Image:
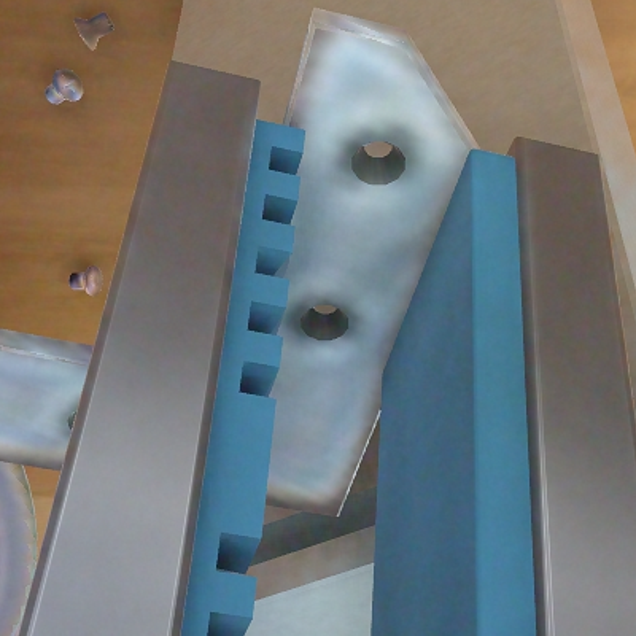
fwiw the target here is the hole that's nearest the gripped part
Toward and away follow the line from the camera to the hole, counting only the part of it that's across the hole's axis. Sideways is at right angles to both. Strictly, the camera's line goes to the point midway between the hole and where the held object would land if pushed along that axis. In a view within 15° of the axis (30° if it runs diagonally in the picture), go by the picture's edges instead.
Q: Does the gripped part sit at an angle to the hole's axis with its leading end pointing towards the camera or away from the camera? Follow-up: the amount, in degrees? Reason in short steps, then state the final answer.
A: Leading end at (338, 509)
30 mm back along its center line: (124, 279)
If it were straight, that would be at (131, 285)
The difference has a component of 9.2 px away from the camera
At about 7.11 px/mm, that's 9.2 / 7.11 = 1.3 mm
Its tail end leans asin(1.3 / 30) = 2° that way, so its leading end points towards the camera
Final answer: Towards, 2°
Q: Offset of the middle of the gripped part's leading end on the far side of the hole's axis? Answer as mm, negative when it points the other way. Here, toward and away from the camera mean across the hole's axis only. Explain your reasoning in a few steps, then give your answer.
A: Leading end at (338, 509), hole at (342, 516)
Gap along the axis ≈ 1.1 mm
Pushed straight in, it lands at (344, 516)
Its miss has a component of 1.3 px towards the camera
Scale that way ≈ 8.3 px/mm
Offset = 1.3 / 8.3 = 0.2 mm
Final answer: -0.2
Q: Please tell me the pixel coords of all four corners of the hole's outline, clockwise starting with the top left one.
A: (149, 564), (560, 422), (567, 461), (143, 602)
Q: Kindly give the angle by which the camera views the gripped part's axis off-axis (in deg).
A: 48°
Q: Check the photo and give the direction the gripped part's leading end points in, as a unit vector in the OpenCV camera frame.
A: [0.50, 0.66, 0.56]
